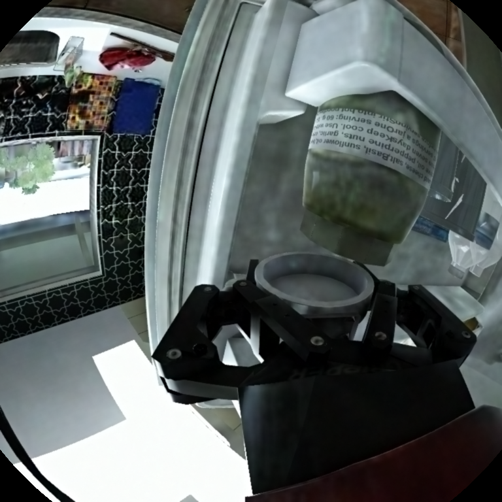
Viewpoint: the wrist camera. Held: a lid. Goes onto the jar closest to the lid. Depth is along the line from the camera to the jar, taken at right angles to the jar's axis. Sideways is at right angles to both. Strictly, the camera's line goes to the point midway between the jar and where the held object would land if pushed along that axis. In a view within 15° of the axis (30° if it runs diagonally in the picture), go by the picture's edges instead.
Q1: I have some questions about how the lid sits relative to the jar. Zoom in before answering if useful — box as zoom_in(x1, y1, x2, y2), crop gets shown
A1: zoom_in(170, 110, 470, 410)
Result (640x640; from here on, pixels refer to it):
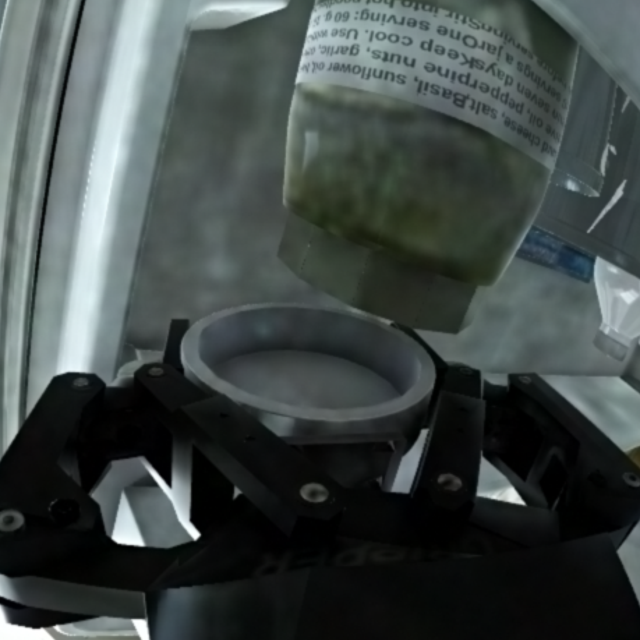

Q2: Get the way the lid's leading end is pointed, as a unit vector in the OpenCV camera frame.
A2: [0.01, -0.94, -0.34]

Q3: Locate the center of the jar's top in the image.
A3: (375, 282)

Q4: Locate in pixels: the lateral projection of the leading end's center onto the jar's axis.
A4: (356, 330)

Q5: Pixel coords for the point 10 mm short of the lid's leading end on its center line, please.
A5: (305, 377)

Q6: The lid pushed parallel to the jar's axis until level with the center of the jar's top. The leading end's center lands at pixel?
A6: (331, 291)

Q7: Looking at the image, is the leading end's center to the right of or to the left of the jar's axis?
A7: left

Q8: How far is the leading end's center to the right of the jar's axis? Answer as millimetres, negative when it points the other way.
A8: -11.6

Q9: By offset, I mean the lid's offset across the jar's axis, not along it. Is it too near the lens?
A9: Yes

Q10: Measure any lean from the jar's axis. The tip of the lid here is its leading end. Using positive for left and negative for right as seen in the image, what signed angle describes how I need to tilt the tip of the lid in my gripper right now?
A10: -12.5°

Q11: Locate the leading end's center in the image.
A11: (310, 347)
